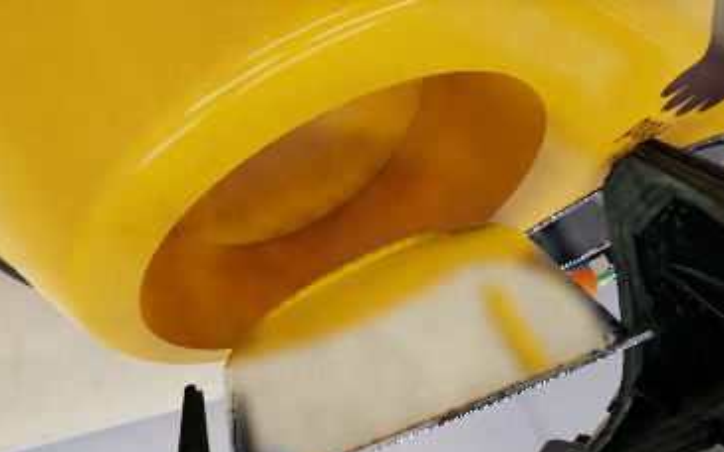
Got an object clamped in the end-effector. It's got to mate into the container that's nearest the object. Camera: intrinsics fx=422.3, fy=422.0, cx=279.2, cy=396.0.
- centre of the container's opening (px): [335, 262]
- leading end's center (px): [358, 312]
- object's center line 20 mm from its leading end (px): [382, 365]
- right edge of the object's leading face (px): [499, 244]
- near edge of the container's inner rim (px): [278, 136]
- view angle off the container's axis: 67°
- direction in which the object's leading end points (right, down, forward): [-0.37, -0.91, 0.16]
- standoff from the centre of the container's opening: 16 mm
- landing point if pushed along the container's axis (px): [340, 272]
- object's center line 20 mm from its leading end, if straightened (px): [381, 365]
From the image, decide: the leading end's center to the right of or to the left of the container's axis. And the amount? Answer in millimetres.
0 mm
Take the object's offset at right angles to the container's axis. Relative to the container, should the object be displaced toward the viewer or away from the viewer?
Toward the viewer
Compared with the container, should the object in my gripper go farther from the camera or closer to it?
It should go closer to the camera.
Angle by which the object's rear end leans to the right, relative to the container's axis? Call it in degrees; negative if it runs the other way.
0
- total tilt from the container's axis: 1°
